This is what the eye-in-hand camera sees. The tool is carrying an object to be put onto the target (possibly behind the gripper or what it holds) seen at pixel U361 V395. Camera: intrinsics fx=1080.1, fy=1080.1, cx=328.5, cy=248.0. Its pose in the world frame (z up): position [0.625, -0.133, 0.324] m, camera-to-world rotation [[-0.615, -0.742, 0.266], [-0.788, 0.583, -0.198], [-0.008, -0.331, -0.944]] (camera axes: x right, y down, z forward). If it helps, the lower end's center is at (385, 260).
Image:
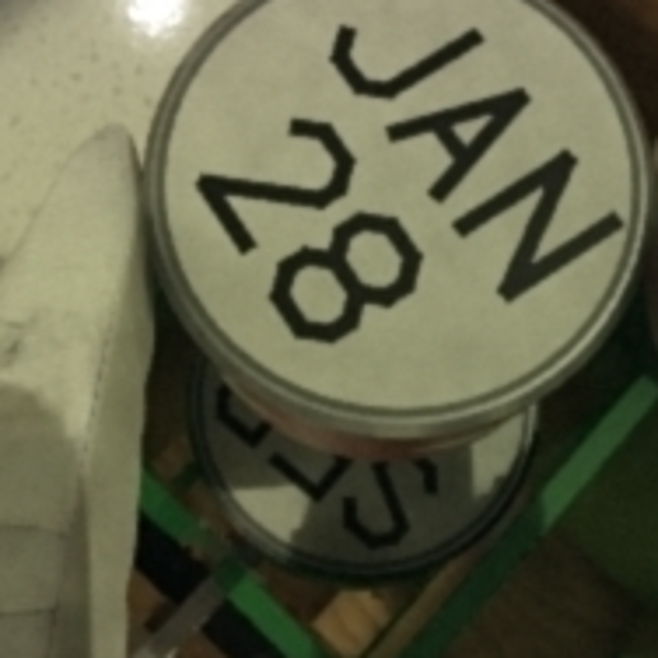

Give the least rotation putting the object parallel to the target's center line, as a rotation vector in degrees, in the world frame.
[3, 3, 0]
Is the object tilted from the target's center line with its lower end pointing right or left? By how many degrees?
right, 0.3°
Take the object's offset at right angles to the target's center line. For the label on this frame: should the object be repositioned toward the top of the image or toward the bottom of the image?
Bottom
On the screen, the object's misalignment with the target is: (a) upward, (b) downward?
(a) upward
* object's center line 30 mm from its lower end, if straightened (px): (396, 173)
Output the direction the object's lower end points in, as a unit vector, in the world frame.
[0.05, -0.05, -1.00]
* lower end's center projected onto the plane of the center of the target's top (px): (379, 305)
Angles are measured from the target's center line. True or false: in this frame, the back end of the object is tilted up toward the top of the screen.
False
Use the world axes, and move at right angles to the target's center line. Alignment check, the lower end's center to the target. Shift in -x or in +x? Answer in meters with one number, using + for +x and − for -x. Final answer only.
-0.009
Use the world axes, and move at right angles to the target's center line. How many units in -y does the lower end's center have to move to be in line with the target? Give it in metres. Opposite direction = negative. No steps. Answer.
-0.011
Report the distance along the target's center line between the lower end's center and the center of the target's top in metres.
Can't tell exactly when looking along the axis: roughly 0.009 to 0.026 m. A look from the side would help.
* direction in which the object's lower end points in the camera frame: [0.01, 0.26, 0.97]
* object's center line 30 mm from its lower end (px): (395, 192)
